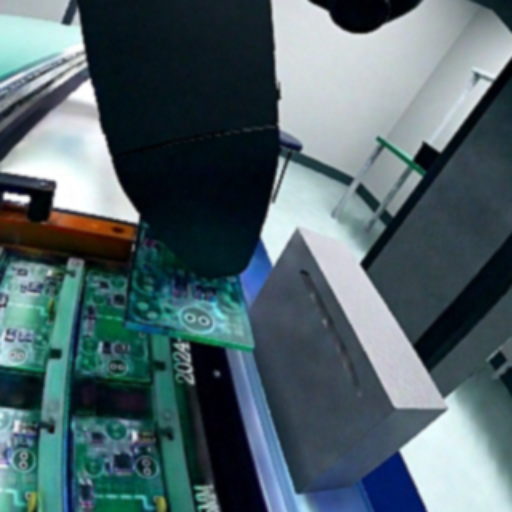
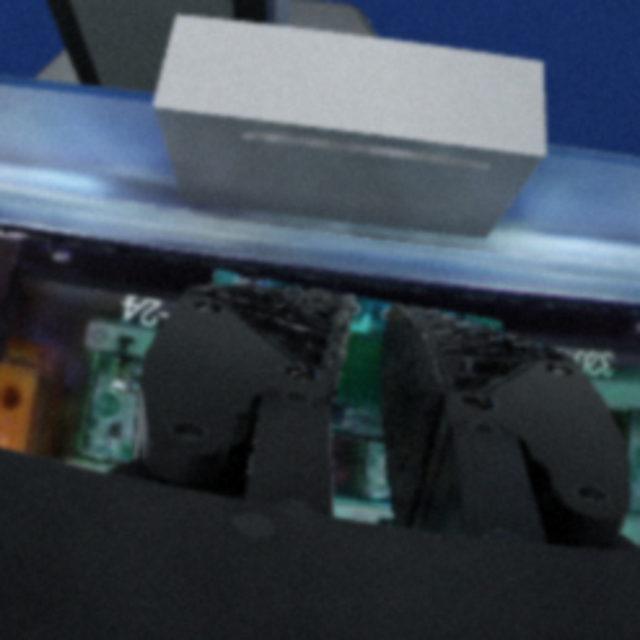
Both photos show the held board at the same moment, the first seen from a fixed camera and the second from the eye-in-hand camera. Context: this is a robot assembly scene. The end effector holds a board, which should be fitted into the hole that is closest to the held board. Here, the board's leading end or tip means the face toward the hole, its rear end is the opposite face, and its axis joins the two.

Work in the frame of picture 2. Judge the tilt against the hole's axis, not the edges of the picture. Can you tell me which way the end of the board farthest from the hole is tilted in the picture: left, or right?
Left
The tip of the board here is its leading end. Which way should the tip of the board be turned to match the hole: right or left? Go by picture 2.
Left
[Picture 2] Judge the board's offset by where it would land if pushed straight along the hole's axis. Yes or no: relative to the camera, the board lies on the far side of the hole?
No
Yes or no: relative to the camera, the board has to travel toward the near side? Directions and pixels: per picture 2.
No
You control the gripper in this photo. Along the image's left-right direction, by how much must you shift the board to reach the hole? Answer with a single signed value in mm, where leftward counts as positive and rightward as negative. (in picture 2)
+2 mm
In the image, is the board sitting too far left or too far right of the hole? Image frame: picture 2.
Right
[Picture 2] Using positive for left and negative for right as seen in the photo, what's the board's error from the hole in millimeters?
-2 mm
